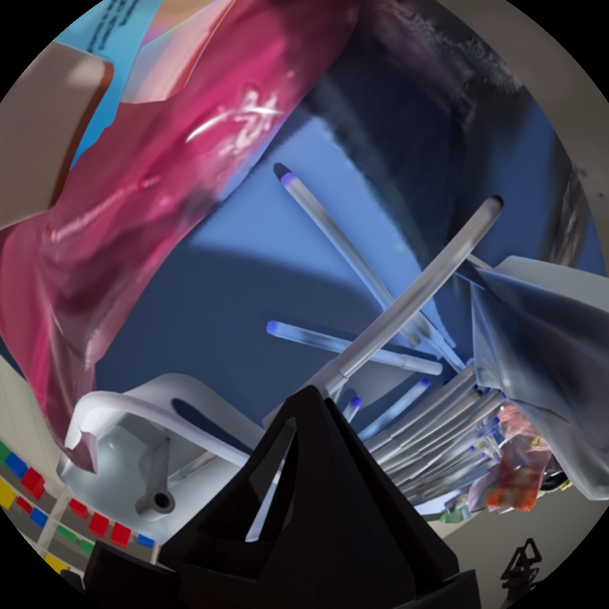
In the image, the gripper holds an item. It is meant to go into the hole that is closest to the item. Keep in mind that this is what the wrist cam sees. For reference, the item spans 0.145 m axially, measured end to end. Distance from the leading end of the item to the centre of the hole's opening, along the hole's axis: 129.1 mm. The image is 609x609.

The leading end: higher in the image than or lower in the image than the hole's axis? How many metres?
Lower, 0.005 m

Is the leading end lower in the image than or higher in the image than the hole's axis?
Lower

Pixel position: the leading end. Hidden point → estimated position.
(269, 428)

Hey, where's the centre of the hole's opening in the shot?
(162, 500)

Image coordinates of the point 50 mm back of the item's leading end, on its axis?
(354, 355)

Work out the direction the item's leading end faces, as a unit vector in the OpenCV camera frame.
[-0.70, 0.70, 0.14]

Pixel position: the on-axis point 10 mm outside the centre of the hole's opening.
(167, 497)

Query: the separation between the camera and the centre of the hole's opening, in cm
21.8 cm

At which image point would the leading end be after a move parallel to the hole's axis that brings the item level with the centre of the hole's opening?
(157, 503)

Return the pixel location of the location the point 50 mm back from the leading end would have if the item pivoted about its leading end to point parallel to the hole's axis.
(355, 356)
